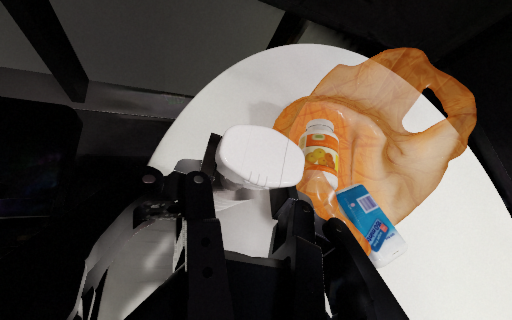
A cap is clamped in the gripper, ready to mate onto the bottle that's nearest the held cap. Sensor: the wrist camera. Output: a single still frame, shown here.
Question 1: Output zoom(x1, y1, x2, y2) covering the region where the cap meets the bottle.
zoom(200, 90, 310, 200)
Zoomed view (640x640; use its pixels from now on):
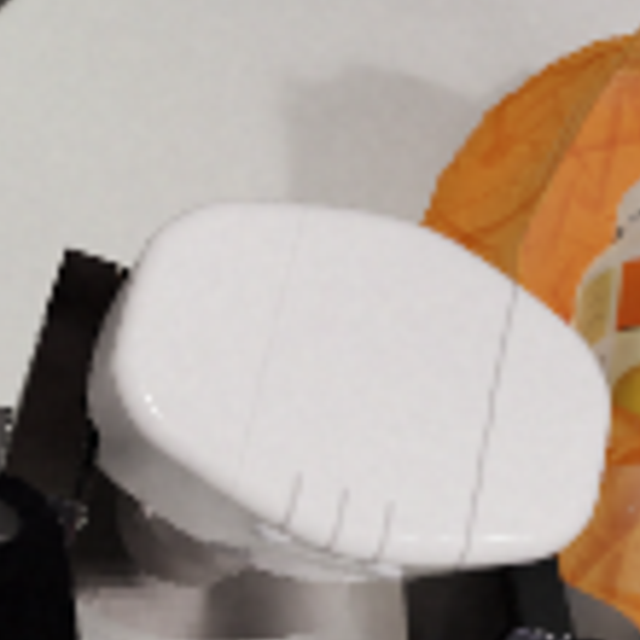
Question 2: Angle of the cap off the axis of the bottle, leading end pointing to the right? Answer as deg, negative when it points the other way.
3
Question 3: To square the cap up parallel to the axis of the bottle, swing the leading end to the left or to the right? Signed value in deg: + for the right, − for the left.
-3
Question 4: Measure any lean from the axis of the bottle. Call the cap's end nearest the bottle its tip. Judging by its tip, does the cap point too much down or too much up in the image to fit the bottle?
up
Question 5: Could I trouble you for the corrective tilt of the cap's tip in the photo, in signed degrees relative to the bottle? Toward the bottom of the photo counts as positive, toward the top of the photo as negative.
+7°
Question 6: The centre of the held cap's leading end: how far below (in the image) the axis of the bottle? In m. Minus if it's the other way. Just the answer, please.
-0.0029
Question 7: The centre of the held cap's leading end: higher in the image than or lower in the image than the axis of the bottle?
higher
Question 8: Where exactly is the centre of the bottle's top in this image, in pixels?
(218, 490)
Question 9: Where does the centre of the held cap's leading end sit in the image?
(306, 425)
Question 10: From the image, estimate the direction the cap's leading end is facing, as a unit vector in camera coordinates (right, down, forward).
[-0.35, 0.20, 0.92]
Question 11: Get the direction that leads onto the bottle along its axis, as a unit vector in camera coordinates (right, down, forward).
[-0.40, 0.31, 0.86]
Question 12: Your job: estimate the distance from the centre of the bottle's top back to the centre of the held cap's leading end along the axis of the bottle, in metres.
0.0174
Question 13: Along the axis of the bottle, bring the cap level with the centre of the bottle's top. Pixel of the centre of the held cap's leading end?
(249, 470)
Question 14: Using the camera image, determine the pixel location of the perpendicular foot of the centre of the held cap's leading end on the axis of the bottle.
(273, 448)
